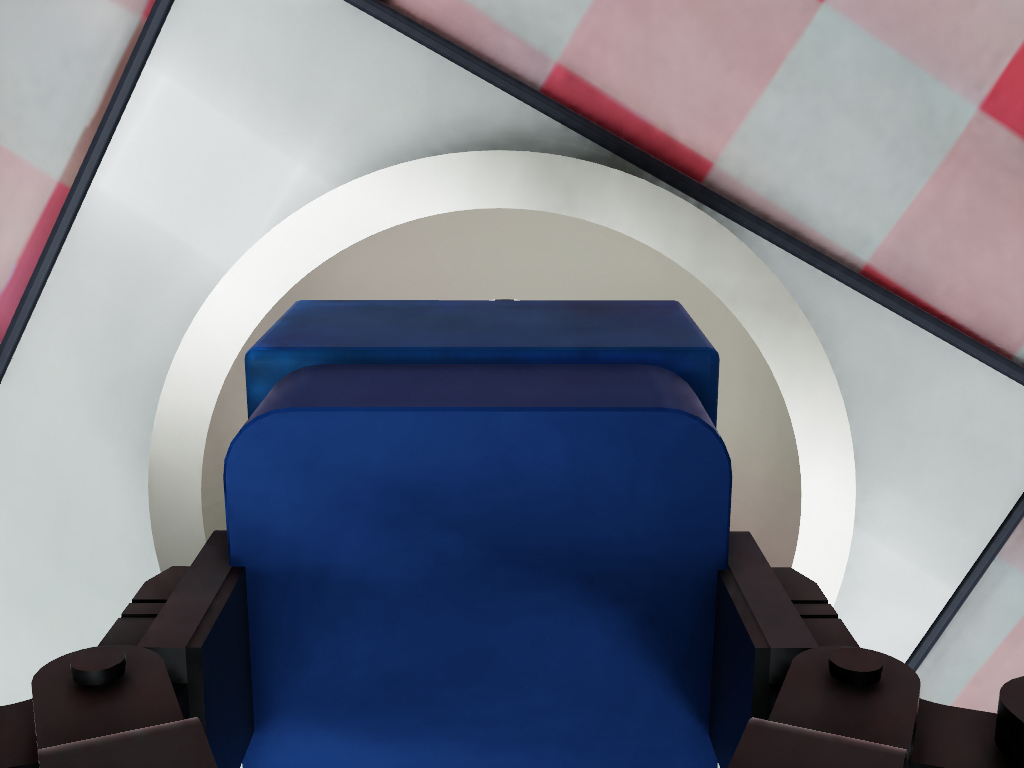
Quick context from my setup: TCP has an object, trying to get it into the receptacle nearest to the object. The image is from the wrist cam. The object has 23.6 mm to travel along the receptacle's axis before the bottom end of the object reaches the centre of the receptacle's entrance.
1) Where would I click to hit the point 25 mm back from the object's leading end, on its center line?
[485, 538]
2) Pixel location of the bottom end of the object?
[488, 482]
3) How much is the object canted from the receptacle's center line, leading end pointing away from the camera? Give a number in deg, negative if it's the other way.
-1
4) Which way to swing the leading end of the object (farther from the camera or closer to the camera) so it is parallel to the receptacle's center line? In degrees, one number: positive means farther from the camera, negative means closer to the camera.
1
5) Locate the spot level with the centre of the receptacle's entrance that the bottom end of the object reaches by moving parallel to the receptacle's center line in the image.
[493, 443]
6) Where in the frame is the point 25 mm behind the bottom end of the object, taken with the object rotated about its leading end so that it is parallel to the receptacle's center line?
[482, 536]
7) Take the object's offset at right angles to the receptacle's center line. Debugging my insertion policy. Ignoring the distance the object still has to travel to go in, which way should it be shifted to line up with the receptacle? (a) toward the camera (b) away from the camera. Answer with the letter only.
b
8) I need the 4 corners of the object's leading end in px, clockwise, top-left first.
[292, 298], [682, 298], [669, 652], [309, 652]
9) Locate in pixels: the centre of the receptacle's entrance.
[500, 510]
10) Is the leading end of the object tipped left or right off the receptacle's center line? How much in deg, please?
1 degree left
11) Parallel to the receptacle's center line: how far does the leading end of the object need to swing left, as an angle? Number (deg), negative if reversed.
-1
